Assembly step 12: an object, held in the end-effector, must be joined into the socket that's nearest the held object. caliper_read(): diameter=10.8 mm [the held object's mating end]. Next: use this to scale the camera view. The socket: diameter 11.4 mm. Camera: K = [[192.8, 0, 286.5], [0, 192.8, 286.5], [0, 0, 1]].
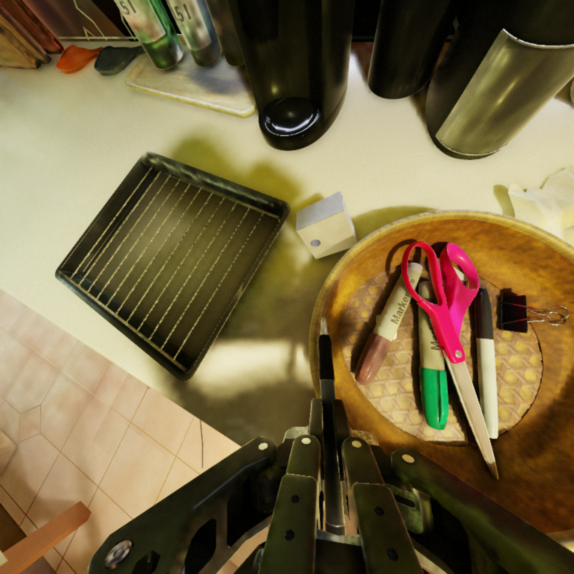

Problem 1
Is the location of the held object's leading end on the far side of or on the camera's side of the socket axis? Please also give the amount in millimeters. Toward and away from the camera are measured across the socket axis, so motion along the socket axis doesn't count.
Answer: camera's side, 5.4 mm
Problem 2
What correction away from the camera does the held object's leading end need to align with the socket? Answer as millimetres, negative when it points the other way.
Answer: +5.4
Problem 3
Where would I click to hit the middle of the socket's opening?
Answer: (315, 243)
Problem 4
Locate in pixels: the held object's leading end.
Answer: (323, 317)
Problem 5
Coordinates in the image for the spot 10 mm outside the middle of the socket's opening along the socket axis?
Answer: (315, 249)
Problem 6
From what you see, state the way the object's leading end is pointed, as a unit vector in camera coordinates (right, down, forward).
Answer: [0.04, -0.85, 0.53]
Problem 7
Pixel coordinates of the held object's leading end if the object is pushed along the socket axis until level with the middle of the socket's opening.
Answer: (318, 239)
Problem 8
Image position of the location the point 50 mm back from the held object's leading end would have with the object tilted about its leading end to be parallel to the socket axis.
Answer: (327, 383)
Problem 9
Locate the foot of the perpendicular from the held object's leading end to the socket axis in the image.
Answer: (319, 320)
